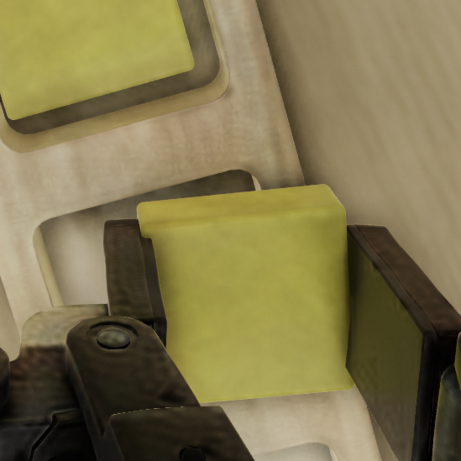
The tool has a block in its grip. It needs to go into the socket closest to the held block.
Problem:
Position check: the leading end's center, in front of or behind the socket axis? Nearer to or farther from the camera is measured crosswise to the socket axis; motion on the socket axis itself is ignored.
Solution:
In front
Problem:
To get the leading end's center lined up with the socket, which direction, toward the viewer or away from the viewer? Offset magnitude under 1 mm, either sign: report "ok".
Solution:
Away
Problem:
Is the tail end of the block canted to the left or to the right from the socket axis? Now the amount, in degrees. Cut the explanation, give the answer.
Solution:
0.7° right
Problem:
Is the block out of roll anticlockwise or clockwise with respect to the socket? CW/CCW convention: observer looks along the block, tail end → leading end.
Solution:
Clockwise
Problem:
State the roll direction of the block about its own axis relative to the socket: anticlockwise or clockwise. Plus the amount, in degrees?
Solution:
10.1° clockwise
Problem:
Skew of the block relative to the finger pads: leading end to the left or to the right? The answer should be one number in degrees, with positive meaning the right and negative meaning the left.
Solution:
-0.1
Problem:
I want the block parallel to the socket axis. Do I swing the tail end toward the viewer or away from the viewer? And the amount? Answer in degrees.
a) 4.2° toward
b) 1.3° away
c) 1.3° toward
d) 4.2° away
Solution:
a
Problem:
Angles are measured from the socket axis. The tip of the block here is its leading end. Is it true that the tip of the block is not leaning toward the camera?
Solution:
No
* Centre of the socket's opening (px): [171, 299]
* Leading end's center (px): [238, 279]
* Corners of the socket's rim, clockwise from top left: [27, 224], [255, 163], [313, 374], [90, 429]
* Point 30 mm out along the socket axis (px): [188, 388]
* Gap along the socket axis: 2 mm
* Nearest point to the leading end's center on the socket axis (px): [171, 304]
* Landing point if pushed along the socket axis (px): [236, 274]
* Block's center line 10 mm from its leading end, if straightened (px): [247, 304]
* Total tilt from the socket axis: 4.3°
